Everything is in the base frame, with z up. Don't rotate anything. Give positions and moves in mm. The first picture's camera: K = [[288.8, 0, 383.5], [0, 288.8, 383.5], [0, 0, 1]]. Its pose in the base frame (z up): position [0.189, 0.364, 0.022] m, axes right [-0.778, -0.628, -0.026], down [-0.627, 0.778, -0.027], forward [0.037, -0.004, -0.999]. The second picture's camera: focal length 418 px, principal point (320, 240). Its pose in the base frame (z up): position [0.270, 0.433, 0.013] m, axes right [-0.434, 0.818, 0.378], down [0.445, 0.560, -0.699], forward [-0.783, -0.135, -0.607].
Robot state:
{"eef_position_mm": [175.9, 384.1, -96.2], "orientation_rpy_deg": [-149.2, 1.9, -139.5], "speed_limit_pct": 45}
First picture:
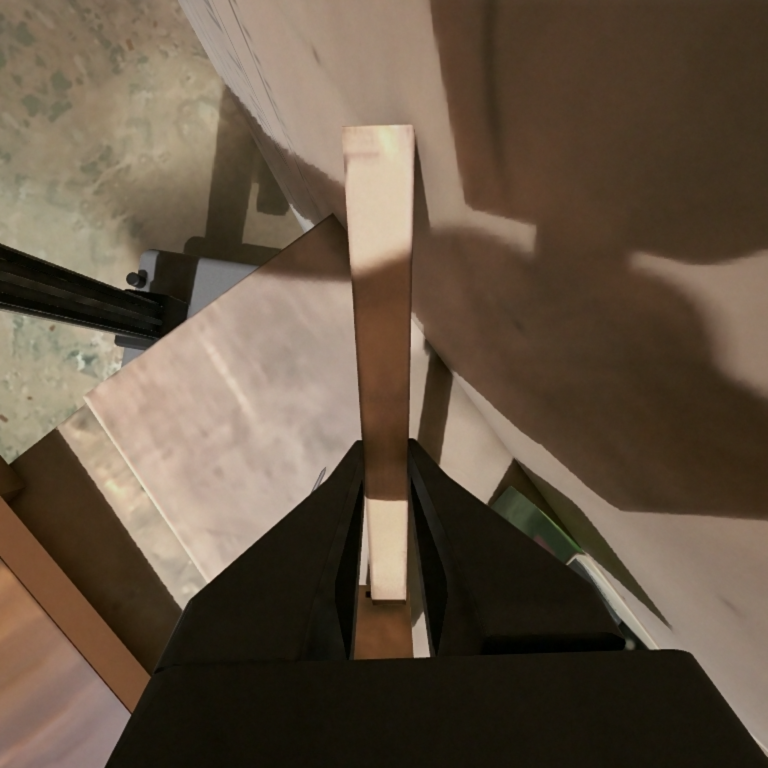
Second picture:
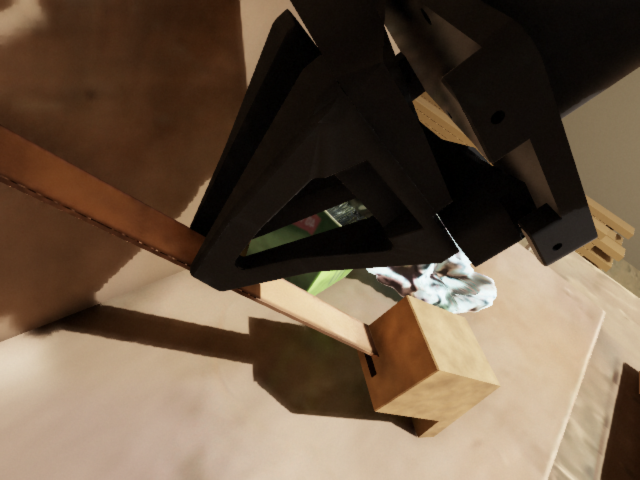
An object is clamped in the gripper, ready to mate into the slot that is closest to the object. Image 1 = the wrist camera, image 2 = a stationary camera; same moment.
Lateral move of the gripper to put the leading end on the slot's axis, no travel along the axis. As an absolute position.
[180.2, 384.8, -103.9]
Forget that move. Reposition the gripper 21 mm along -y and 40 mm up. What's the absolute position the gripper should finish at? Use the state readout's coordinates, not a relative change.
[175.9, 363.1, -56.2]
